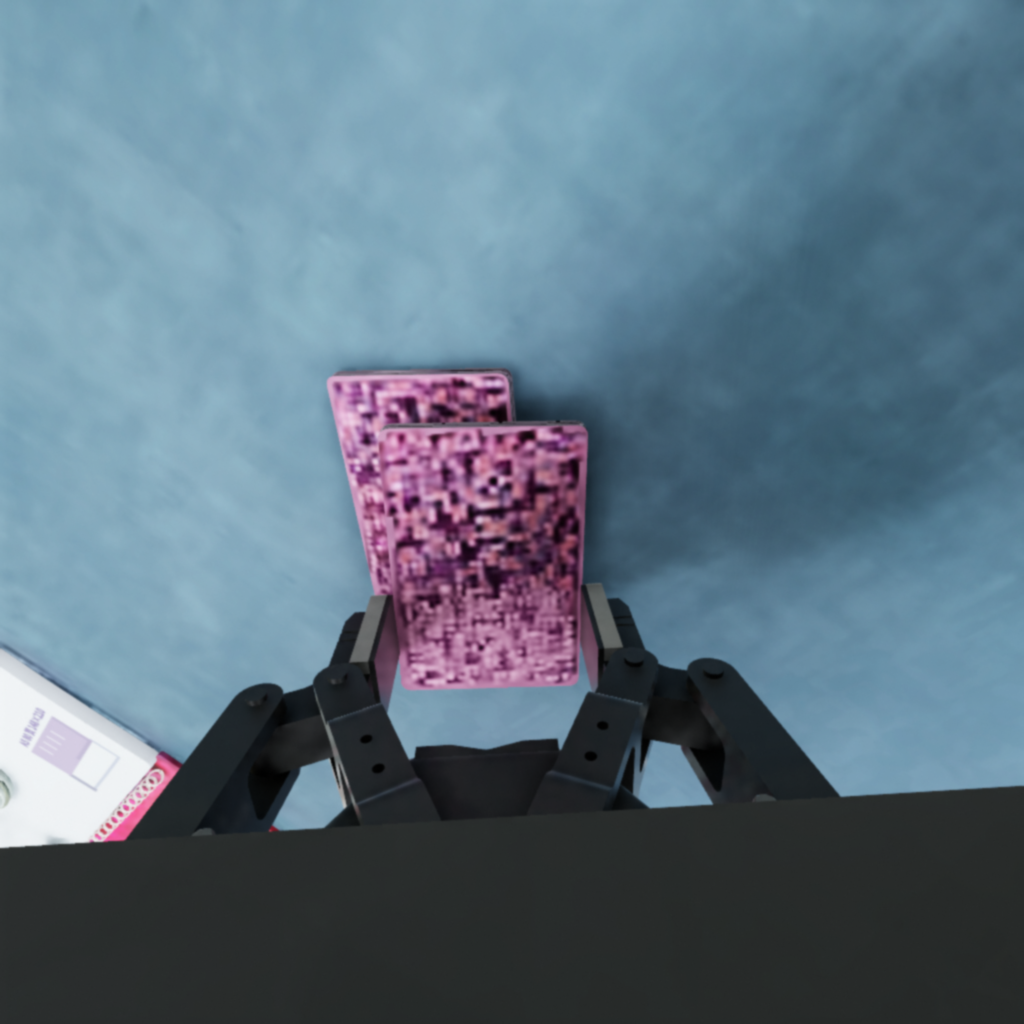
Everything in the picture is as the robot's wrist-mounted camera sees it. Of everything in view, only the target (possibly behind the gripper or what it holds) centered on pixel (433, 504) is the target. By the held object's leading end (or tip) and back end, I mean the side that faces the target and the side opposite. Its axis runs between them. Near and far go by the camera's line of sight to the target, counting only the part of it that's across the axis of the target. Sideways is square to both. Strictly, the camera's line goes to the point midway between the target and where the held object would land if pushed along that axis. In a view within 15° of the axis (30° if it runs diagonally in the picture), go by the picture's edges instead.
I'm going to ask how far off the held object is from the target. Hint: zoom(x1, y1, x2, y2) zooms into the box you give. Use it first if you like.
zoom(100, 230, 730, 860)
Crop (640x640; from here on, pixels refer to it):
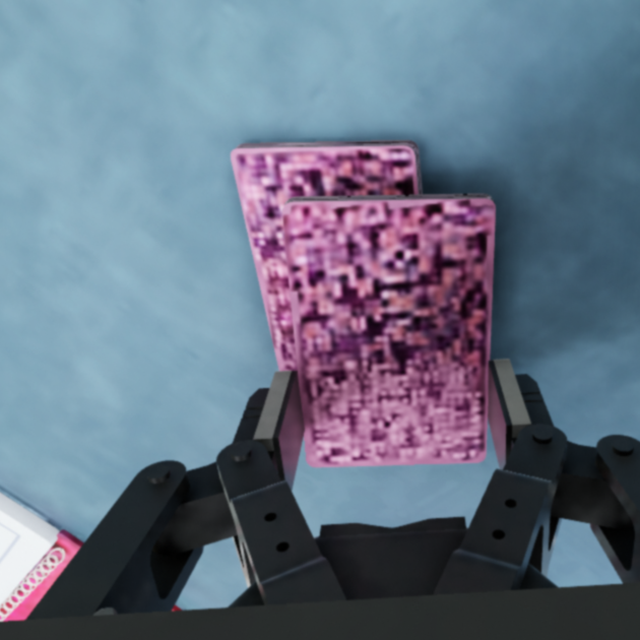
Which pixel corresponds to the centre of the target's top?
[339, 279]
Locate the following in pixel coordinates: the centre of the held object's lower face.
[393, 335]
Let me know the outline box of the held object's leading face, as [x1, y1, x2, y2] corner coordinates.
[283, 193, 493, 456]
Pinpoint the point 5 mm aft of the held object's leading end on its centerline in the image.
[393, 343]
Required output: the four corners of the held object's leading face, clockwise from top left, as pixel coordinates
[283, 196], [493, 193], [484, 451], [308, 456]
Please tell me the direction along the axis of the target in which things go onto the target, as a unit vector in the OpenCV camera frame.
[0.21, -0.49, 0.85]
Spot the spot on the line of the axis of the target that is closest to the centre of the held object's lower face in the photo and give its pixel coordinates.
[322, 304]
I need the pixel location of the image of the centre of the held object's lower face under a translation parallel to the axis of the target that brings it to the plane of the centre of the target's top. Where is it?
[405, 308]
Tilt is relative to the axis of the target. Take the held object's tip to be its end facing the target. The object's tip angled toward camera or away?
away
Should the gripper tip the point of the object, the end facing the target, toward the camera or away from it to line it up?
Toward the camera
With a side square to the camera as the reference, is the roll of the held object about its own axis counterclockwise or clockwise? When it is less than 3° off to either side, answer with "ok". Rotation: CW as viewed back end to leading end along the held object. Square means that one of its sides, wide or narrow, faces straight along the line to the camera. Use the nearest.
ok
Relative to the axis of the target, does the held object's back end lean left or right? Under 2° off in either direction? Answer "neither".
right
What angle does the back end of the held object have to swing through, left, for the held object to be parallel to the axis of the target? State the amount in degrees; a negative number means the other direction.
9
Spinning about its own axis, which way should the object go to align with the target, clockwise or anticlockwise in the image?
It should go anticlockwise.
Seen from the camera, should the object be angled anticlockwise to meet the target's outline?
Yes
